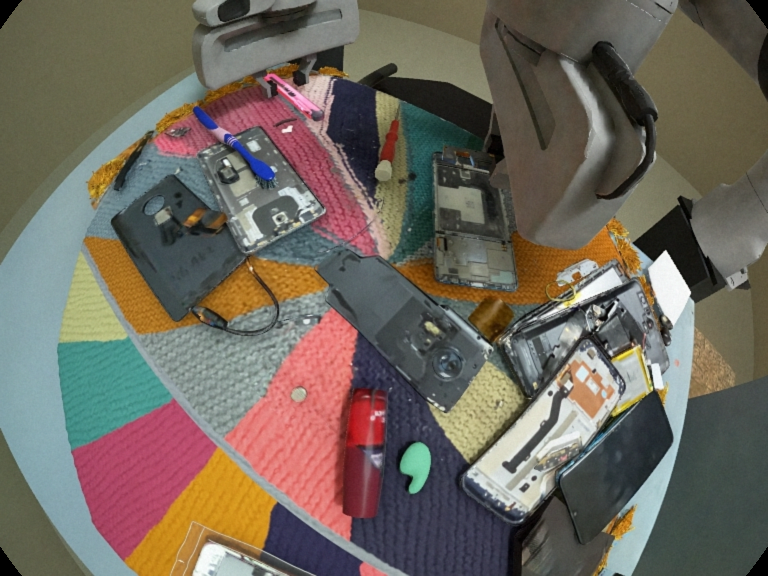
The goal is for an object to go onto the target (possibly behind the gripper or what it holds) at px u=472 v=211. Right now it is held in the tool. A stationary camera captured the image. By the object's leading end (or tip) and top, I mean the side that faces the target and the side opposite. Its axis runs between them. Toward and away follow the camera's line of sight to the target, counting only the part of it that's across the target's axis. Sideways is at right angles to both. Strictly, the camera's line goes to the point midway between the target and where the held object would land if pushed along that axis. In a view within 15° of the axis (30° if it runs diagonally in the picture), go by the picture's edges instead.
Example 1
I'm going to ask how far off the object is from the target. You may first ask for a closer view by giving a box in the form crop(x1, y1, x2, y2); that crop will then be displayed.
crop(320, 120, 590, 390)
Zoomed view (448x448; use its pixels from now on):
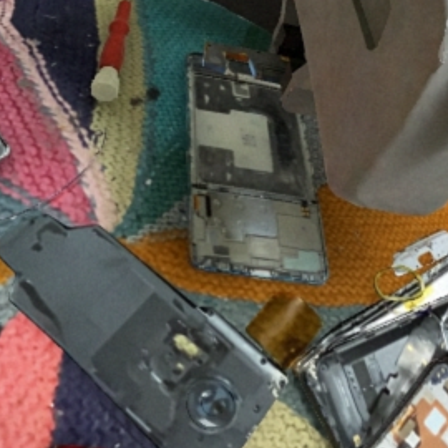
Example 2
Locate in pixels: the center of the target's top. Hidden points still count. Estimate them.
(253, 151)
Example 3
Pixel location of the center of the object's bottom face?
(271, 69)
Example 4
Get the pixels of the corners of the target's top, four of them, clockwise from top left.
(185, 49), (296, 72), (330, 285), (187, 267)
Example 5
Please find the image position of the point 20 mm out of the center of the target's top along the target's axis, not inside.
(265, 129)
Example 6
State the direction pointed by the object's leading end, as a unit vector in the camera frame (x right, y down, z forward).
[-0.09, 0.35, 0.93]
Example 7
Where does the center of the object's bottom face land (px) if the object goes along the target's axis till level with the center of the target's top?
(232, 149)
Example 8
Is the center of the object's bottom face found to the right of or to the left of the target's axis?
Left
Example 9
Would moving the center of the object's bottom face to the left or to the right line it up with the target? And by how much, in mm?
Right, 11.2 mm
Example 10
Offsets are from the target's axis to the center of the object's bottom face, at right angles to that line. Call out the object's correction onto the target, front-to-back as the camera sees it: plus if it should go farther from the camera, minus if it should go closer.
+6.3 mm
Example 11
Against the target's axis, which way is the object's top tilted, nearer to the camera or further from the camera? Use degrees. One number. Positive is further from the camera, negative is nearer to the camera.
-3
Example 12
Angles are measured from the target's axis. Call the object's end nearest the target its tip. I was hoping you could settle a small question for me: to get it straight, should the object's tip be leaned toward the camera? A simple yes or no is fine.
Yes
